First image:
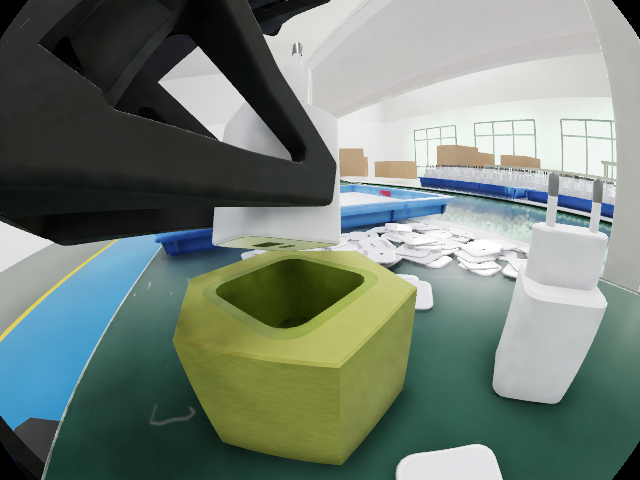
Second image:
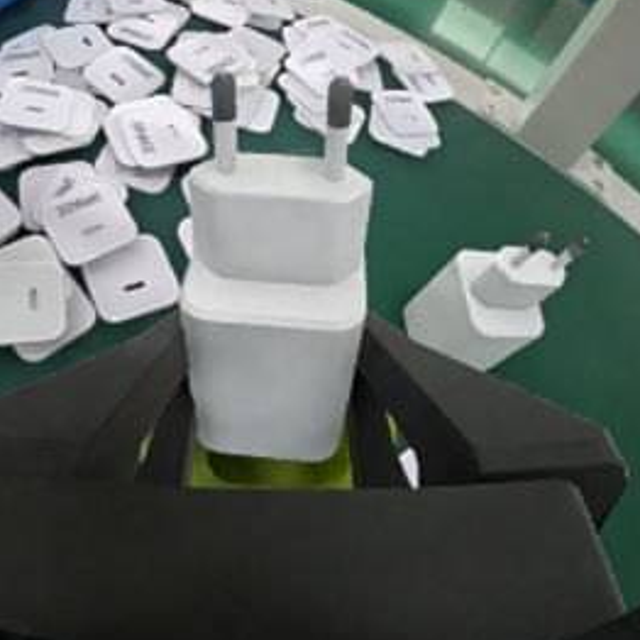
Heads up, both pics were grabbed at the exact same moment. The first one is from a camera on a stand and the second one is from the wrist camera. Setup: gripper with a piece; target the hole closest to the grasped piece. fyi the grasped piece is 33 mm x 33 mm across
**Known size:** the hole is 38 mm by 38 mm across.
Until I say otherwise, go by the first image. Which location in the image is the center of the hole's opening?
[288, 284]
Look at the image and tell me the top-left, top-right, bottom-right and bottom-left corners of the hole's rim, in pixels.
[207, 289], [290, 256], [372, 276], [285, 335]
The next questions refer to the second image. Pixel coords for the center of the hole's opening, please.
[279, 414]
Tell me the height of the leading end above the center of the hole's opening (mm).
11.9 mm
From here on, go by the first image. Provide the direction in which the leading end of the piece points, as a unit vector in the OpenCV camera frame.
[0.00, 0.99, -0.13]
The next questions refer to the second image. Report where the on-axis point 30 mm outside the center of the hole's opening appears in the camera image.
[316, 377]
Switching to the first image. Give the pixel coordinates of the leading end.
[273, 245]
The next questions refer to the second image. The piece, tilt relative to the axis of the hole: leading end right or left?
Right
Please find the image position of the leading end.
[272, 400]
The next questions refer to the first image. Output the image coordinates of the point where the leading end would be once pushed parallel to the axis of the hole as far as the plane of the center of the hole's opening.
[277, 280]
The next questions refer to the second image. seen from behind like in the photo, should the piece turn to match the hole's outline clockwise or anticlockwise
anticlockwise
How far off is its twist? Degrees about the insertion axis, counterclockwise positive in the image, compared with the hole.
-9
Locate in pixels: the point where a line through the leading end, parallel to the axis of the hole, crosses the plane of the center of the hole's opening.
[260, 413]
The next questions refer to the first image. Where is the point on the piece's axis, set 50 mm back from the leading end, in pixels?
[280, 109]
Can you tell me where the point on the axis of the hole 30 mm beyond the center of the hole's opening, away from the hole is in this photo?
[279, 187]
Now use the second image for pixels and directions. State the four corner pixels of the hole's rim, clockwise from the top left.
[210, 341], [342, 353], [349, 486], [205, 482]
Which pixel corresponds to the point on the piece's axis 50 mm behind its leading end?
[278, 232]
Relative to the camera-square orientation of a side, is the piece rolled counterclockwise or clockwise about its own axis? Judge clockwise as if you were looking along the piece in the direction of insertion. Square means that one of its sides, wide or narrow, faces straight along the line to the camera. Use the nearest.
Clockwise
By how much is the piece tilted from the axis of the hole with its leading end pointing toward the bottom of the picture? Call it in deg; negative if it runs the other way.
20
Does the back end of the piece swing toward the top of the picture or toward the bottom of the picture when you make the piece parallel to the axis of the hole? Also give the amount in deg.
Down, 20 degrees
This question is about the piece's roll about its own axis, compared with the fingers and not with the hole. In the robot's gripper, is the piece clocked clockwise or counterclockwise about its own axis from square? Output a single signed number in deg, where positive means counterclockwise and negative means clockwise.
-6
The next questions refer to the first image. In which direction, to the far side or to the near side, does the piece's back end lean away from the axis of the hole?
Far side
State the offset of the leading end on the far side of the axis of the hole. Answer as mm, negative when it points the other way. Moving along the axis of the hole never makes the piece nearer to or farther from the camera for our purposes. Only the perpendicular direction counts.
3.9
